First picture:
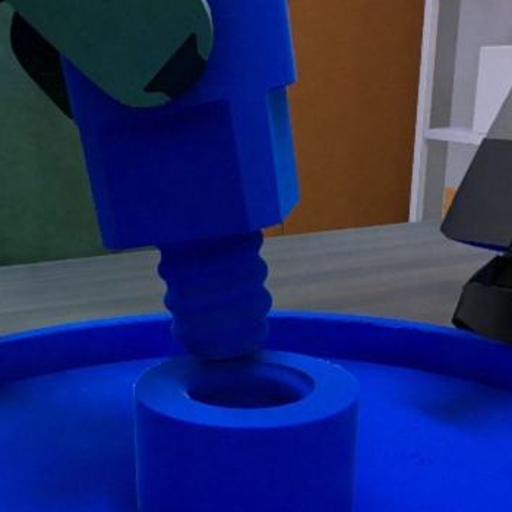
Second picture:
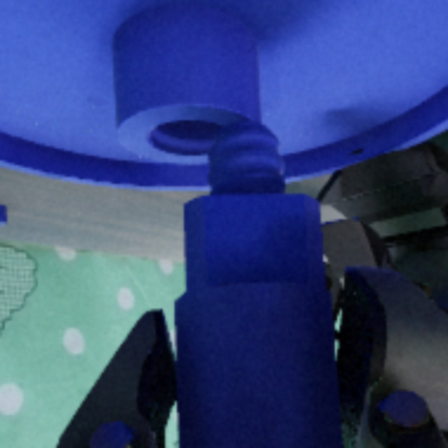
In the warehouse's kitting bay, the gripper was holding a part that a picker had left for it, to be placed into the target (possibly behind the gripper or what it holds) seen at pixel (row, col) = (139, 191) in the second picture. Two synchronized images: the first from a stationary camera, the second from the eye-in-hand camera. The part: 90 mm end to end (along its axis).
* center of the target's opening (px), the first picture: [247, 383]
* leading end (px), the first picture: [227, 346]
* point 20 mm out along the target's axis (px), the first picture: [248, 281]
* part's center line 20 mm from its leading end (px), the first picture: [211, 252]
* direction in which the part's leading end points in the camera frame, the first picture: [0.18, 0.92, 0.33]
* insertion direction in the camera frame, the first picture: [0.02, 0.93, 0.37]
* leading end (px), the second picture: [244, 136]
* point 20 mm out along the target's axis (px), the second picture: [195, 205]
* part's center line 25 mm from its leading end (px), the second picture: [248, 218]
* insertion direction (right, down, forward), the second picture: [-0.05, -1.00, -0.03]
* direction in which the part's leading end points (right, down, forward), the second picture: [-0.05, -0.99, 0.13]
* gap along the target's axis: 2.1 mm
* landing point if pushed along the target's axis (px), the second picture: [243, 129]
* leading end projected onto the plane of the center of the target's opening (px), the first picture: [227, 356]
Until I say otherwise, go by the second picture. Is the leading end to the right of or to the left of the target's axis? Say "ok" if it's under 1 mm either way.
right
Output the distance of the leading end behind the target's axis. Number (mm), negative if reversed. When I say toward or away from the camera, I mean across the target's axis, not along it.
-6.6
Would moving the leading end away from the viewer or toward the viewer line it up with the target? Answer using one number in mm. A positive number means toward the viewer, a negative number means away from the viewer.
-6.6
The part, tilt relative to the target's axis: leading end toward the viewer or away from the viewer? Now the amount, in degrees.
9° away
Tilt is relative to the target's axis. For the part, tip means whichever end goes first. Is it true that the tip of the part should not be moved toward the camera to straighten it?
No
